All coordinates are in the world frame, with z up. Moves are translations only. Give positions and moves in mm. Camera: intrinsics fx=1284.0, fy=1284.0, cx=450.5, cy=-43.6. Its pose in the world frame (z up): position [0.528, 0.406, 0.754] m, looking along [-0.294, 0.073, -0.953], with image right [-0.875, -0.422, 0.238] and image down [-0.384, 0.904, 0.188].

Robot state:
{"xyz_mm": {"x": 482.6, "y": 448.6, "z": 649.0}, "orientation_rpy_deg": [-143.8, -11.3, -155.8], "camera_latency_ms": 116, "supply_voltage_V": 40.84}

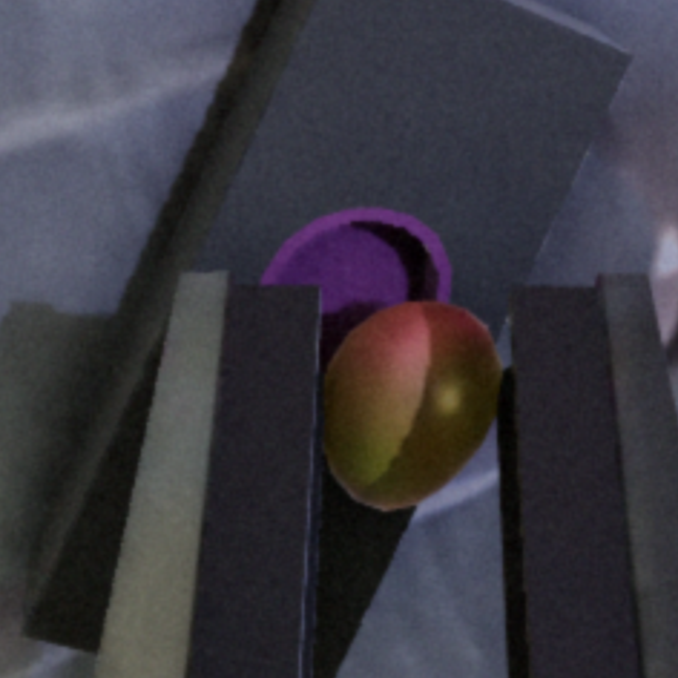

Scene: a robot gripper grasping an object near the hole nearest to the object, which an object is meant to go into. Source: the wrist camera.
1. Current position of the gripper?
{"x": 482.6, "y": 448.6, "z": 649.0}
